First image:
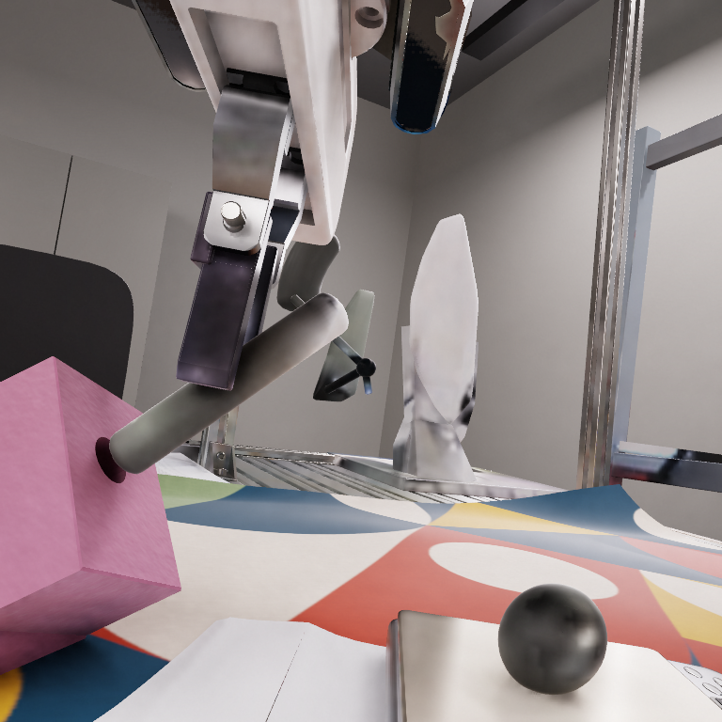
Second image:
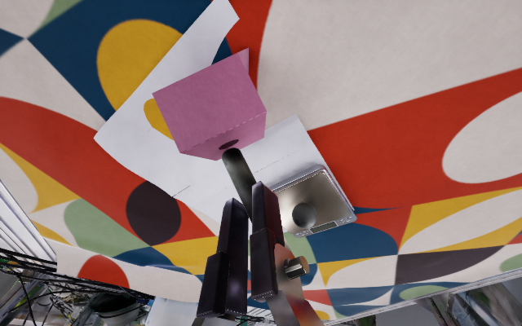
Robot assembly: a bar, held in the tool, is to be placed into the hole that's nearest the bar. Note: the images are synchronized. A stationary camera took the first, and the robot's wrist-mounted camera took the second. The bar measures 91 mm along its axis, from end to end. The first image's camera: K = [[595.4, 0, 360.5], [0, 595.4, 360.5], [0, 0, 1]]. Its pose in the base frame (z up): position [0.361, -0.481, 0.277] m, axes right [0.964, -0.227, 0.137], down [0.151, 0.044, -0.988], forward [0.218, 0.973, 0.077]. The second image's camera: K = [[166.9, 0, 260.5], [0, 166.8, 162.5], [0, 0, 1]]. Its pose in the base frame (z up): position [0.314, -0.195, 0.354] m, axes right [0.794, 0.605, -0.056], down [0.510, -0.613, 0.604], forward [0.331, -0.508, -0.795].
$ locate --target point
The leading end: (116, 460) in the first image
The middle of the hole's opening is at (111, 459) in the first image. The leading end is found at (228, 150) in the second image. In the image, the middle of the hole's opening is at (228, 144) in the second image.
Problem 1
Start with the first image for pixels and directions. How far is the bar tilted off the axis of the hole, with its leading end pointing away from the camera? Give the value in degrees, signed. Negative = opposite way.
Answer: -8

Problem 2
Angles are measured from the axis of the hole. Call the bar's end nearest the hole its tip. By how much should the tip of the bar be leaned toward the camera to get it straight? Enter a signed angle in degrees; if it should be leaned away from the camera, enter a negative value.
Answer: -8°

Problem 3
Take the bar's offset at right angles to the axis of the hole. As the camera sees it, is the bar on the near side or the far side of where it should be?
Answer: the near side

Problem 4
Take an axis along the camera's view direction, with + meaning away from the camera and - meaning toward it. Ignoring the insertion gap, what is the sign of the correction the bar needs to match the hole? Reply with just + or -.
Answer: +

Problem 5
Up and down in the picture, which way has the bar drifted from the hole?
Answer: Down
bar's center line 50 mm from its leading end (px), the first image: (242, 374)
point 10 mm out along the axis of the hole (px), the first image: (137, 447)
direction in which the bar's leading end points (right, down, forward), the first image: [-0.82, 0.57, -0.09]
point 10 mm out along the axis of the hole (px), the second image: (234, 156)
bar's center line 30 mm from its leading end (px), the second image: (246, 185)
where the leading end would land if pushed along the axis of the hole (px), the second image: (227, 146)
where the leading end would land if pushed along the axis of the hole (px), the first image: (108, 465)
